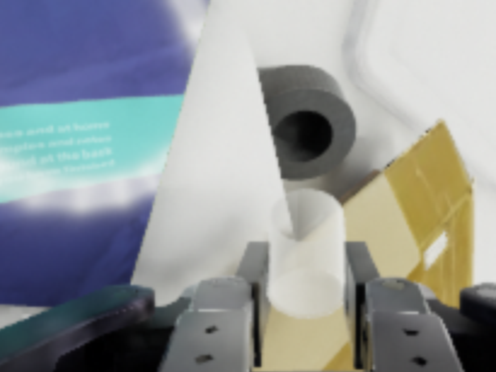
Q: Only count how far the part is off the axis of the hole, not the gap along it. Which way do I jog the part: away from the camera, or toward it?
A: away
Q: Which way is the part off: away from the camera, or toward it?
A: toward
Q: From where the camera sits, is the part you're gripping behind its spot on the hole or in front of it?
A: In front
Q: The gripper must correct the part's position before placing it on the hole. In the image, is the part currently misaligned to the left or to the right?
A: To the left
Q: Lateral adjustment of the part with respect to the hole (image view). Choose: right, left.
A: Right
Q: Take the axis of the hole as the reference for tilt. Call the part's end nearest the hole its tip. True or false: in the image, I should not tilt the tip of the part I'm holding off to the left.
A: False
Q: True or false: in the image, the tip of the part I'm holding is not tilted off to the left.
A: True
